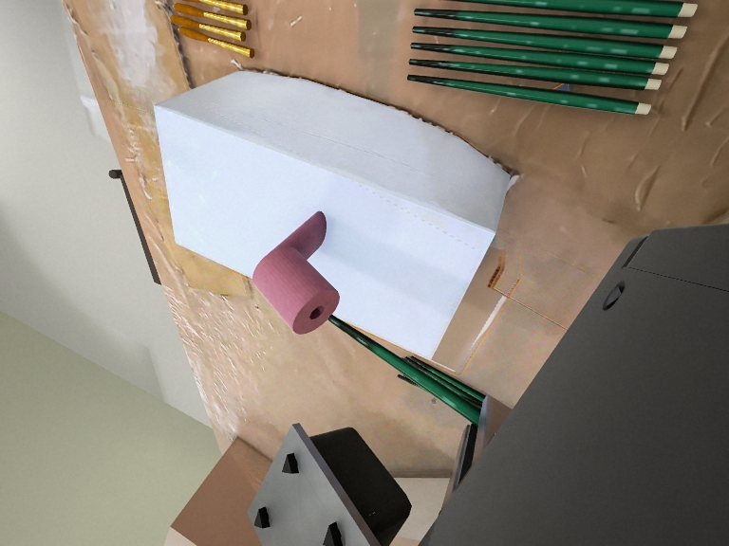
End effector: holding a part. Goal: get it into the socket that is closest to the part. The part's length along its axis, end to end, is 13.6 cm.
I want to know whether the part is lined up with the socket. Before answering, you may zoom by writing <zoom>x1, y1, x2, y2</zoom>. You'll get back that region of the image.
<zoom>260, 260, 370, 370</zoom>
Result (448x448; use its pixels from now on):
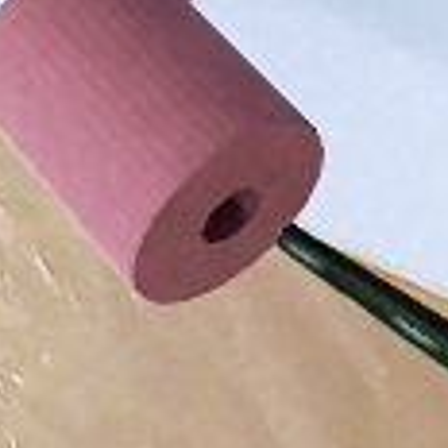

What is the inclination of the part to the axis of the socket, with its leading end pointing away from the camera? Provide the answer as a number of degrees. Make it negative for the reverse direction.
-6

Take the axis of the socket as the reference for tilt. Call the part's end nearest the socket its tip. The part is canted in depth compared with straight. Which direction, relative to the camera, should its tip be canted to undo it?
Away from the camera

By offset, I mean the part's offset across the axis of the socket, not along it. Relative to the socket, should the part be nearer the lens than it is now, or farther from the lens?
Farther

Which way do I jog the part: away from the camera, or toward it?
away
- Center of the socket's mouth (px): [232, 215]
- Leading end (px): [278, 231]
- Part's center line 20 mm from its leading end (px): [418, 325]
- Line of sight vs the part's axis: 71 degrees

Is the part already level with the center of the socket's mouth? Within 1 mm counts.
No
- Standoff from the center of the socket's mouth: 7 mm
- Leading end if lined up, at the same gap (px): [268, 254]
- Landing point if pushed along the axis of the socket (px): [241, 191]
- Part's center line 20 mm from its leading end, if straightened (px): [390, 351]
